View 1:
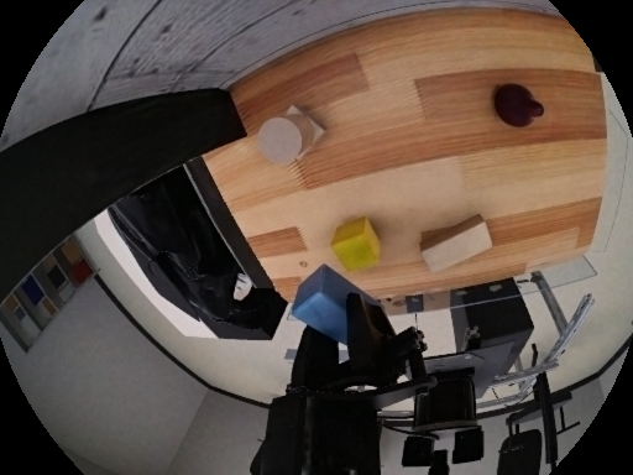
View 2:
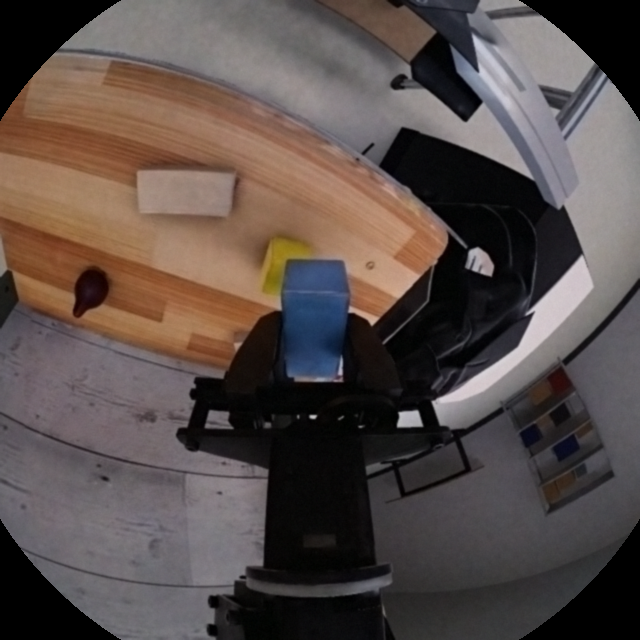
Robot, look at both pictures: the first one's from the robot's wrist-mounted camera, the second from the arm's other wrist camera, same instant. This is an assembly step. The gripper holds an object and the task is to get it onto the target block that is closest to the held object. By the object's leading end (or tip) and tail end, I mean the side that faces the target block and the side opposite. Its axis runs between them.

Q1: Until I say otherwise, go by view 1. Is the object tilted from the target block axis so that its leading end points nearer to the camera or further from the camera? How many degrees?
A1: Further, 5°
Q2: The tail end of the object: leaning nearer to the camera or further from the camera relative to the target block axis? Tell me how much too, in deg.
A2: Nearer, 5°
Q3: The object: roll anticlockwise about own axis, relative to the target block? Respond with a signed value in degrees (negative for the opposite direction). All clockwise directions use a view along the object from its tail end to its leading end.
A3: 19
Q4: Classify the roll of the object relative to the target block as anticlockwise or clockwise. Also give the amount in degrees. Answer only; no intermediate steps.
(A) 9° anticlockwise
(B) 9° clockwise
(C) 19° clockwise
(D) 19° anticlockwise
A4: D
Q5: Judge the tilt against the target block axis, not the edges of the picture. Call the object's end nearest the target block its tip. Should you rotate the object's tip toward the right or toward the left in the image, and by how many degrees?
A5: Toward the right, 7°
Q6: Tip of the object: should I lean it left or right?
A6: Right.
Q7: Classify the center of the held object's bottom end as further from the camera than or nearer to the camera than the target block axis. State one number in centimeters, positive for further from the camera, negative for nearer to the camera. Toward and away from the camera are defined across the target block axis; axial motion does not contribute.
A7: 1.37
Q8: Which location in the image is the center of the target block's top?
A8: (354, 254)
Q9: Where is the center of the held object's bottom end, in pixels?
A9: (343, 296)
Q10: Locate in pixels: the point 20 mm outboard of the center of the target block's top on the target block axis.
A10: (351, 271)
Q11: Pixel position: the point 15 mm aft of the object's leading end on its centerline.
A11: (342, 312)
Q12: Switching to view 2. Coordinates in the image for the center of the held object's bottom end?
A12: (313, 305)
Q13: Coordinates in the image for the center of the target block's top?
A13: (287, 280)
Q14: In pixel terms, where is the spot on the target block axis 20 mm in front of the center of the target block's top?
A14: (290, 300)
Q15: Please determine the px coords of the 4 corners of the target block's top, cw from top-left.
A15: (272, 256), (316, 266), (300, 301), (260, 293)
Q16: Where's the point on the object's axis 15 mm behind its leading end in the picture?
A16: (313, 323)
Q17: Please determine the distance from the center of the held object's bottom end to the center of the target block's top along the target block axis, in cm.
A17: 3.27 cm
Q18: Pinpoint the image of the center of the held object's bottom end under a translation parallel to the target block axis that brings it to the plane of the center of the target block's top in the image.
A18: (306, 271)
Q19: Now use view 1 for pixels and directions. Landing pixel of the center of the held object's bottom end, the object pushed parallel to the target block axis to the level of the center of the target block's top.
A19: (349, 267)
